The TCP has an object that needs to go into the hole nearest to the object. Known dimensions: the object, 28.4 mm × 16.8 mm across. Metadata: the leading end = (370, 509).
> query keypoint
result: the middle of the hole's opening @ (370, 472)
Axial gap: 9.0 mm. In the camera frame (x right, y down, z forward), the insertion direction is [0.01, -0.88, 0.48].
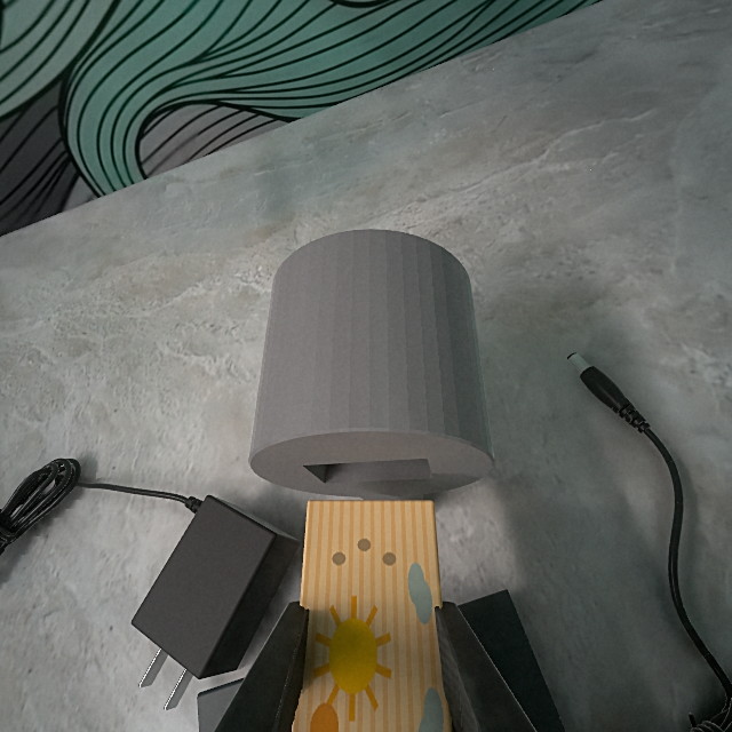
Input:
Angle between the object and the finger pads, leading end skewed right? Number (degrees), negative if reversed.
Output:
0

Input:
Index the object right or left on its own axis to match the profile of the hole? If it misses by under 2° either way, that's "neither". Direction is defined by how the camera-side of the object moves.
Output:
Left

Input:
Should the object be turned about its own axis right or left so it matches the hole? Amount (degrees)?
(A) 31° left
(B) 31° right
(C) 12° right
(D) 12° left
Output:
D

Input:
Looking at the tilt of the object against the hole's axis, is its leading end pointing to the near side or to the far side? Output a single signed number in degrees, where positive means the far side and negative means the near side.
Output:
4

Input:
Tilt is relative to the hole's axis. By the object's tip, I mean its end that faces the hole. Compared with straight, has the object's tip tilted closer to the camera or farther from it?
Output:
Farther from the camera.
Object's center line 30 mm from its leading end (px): (371, 660)
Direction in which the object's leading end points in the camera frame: [0.01, -0.84, 0.54]
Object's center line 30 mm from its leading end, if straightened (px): (370, 659)
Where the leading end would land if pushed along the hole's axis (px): (370, 472)
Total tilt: 4°
